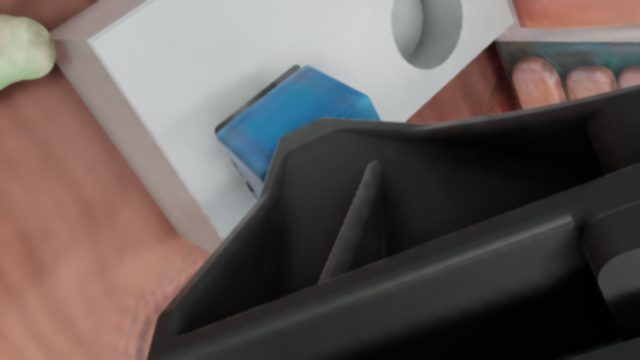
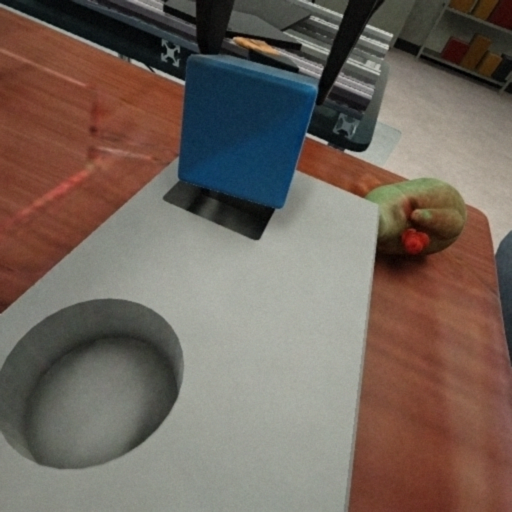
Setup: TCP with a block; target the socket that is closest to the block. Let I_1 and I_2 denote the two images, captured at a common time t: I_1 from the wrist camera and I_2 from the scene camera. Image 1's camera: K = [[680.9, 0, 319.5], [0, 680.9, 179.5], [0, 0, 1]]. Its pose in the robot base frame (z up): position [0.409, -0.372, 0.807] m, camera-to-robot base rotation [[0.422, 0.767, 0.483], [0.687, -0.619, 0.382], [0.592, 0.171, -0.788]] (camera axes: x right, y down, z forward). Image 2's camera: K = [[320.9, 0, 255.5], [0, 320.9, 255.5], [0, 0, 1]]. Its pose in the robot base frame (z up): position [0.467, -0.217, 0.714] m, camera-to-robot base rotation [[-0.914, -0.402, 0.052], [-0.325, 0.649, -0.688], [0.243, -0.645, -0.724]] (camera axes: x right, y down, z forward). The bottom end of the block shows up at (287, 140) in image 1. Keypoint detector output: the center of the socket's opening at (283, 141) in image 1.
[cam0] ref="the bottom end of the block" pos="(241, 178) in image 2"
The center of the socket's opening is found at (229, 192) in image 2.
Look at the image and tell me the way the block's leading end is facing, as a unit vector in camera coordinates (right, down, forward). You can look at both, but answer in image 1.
[-0.47, -0.37, 0.80]
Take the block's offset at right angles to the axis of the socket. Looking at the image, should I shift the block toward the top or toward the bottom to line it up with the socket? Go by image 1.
Shift it toward the bottom of the image.
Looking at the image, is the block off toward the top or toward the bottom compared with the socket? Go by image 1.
It's off toward the top of the image.
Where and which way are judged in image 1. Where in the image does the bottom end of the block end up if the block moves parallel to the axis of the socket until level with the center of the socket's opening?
(275, 137)
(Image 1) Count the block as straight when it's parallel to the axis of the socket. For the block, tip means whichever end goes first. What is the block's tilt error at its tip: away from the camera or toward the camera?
The tip is off by 4.0° away from the camera.
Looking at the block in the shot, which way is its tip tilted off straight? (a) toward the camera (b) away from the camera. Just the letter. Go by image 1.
b
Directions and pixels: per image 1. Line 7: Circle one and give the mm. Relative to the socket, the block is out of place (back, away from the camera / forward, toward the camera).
Forward, toward the camera, 2.7 mm
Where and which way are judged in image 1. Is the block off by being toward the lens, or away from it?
Toward the lens, 2.7 mm.
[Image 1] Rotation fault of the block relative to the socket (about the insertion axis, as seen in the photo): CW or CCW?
CCW
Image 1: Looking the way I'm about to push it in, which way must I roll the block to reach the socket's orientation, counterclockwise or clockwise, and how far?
Clockwise, 4.7°.
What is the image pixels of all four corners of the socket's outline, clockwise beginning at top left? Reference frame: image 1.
(212, 129), (297, 62), (344, 152), (268, 219)
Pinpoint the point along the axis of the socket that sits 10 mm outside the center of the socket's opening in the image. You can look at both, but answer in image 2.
(235, 166)
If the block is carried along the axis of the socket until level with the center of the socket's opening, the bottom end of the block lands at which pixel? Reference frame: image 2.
(237, 193)
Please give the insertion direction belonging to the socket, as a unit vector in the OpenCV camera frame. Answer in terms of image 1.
[-0.59, -0.17, 0.79]
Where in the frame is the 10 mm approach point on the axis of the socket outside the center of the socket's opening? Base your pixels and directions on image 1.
(303, 146)
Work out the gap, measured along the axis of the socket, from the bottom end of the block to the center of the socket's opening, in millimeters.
5.9 mm
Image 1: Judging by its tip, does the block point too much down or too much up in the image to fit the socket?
up
